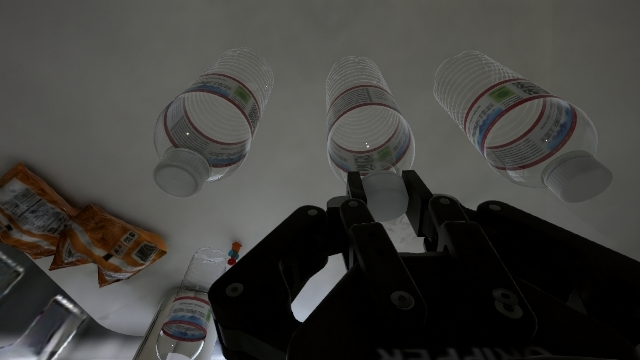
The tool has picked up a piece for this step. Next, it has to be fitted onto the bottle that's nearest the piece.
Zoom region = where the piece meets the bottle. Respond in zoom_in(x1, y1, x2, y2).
zoom_in(310, 110, 420, 220)
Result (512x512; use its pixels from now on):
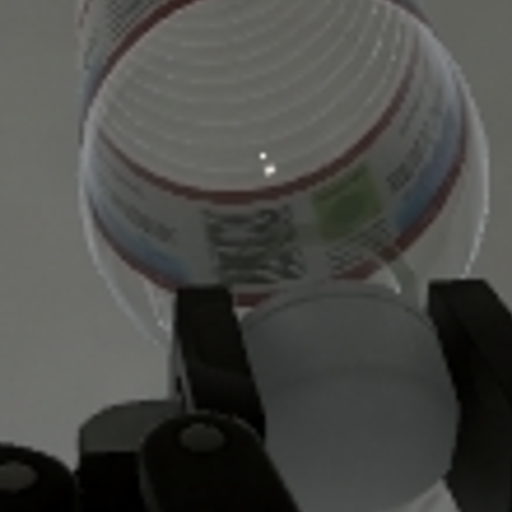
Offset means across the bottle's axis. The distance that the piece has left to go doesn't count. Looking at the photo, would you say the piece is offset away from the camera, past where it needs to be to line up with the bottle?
No
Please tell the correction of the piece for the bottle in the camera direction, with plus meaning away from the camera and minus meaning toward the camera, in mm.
+5 mm
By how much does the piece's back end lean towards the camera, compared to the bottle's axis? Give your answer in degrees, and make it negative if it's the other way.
-2
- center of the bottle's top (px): x=312, y=316
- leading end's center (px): x=326, y=366
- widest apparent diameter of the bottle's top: 218 px
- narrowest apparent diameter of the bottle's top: 165 px
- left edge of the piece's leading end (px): x=217, y=392
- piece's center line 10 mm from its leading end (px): x=339, y=421
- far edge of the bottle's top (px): x=332, y=393
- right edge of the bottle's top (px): x=420, y=289
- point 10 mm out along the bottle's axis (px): x=324, y=362
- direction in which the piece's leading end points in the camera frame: [0.00, -0.64, 0.77]
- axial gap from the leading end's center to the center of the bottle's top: 16 mm
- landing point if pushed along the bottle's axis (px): x=306, y=290
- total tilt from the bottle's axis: 2 degrees
